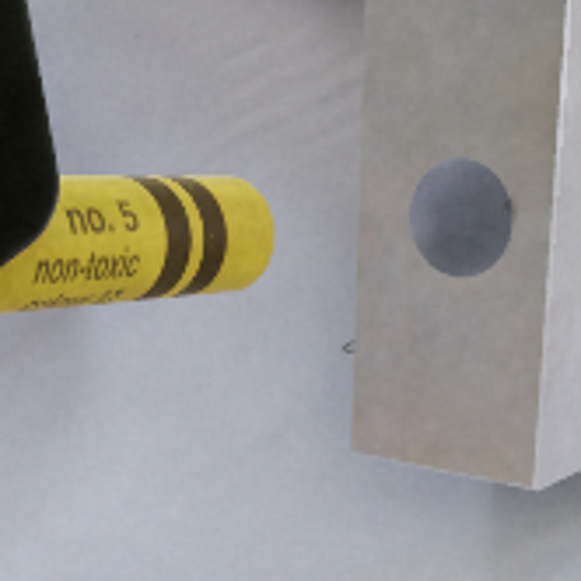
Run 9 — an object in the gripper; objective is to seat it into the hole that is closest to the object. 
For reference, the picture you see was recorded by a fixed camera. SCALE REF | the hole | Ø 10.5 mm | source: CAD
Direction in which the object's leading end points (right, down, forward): [0.57, -0.18, 0.80]
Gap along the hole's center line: 34.5 mm

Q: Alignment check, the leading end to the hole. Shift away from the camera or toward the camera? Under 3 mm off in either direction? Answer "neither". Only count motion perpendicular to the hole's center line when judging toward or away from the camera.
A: neither
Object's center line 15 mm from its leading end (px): [95, 240]

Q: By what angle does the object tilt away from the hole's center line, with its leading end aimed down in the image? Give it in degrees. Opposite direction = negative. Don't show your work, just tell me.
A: +4
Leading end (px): [230, 234]
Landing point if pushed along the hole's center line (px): [466, 196]
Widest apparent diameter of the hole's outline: 119 px
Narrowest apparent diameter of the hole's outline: 102 px

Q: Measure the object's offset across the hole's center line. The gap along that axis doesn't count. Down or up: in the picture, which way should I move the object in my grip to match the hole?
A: down

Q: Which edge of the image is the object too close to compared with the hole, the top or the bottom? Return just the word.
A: top
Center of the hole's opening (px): [460, 218]
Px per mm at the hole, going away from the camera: 9.8
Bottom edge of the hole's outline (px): [468, 277]

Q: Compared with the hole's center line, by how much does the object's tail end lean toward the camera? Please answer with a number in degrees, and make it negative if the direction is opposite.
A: +2

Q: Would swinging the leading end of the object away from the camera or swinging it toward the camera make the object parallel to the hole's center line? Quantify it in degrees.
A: Toward, 2 degrees
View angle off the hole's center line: 30 degrees
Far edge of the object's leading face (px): [186, 242]
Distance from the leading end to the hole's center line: 2.1 mm
